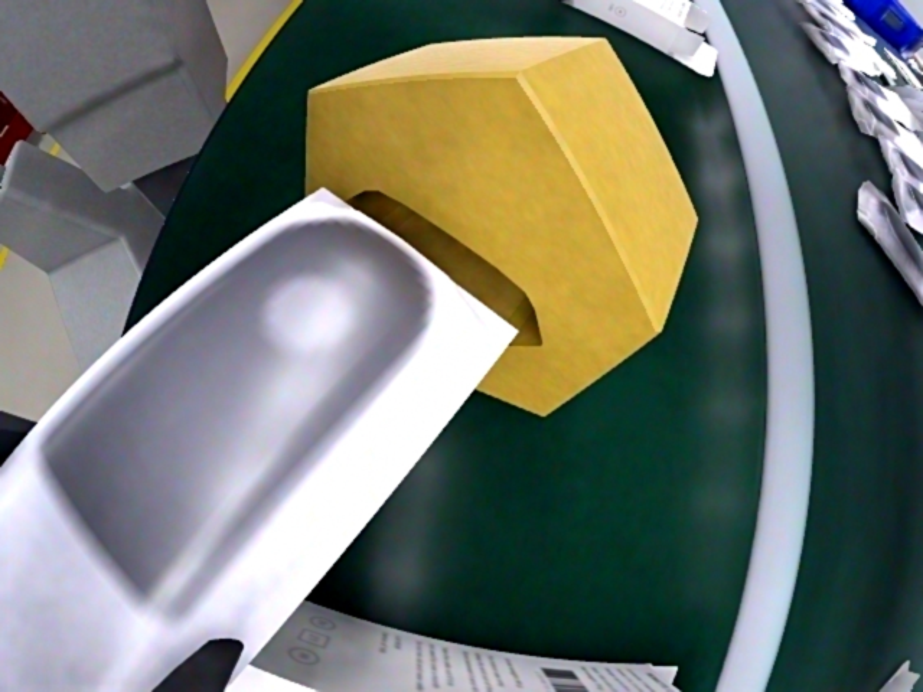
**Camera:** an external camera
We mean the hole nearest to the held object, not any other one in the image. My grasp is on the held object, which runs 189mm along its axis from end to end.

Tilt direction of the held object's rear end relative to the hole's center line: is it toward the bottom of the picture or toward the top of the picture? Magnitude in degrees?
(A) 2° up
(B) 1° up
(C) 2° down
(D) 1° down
A

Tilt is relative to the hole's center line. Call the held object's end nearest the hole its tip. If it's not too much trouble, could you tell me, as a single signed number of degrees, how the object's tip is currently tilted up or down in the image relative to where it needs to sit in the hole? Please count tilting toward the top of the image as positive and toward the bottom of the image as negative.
-2°

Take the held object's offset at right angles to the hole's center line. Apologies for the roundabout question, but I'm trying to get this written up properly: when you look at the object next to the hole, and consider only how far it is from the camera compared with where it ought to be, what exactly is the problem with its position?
It's too close to the camera

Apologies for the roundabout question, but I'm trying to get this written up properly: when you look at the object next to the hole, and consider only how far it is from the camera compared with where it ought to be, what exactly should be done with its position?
Move it farther from the camera

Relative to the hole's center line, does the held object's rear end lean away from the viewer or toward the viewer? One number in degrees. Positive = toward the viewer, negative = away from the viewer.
1

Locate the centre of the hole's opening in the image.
(437, 268)

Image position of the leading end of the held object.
(412, 253)

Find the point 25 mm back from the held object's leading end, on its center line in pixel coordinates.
(327, 327)

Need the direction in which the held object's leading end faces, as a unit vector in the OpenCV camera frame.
[0.55, -0.64, 0.54]

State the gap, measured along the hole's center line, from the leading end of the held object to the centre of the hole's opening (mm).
3.9 mm

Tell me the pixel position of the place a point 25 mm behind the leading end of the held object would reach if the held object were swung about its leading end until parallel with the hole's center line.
(329, 331)

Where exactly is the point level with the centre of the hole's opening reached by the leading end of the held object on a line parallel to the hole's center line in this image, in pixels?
(423, 243)
